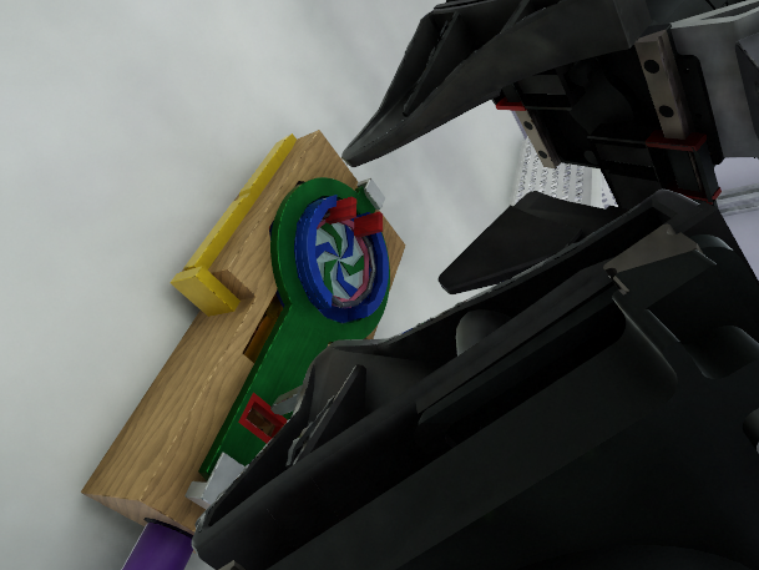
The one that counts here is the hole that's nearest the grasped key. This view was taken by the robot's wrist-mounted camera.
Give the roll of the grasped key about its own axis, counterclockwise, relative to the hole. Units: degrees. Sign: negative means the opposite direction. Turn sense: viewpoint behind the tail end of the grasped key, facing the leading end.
-15.7
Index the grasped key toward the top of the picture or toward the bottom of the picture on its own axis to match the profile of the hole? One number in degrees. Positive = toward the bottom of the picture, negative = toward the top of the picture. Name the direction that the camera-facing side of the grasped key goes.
15.7
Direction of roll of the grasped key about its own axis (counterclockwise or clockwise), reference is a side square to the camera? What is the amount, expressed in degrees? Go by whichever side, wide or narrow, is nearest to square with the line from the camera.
counterclockwise, 28.5°
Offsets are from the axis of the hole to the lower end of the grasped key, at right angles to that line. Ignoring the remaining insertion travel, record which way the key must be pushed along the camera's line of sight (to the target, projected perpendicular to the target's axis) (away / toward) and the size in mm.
Away, 3.0 mm
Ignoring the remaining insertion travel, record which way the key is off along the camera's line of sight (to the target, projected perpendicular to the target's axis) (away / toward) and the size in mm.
Toward, 3.0 mm
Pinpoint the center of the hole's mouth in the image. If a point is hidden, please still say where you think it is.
[265, 422]
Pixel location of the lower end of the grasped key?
[283, 419]
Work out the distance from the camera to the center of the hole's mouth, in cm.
21.6 cm
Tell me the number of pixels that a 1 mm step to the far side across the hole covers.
2.0
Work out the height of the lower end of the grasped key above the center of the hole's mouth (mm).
12.7 mm
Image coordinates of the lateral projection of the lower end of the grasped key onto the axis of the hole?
[289, 422]
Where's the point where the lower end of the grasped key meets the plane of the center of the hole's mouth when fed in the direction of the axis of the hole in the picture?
[259, 419]
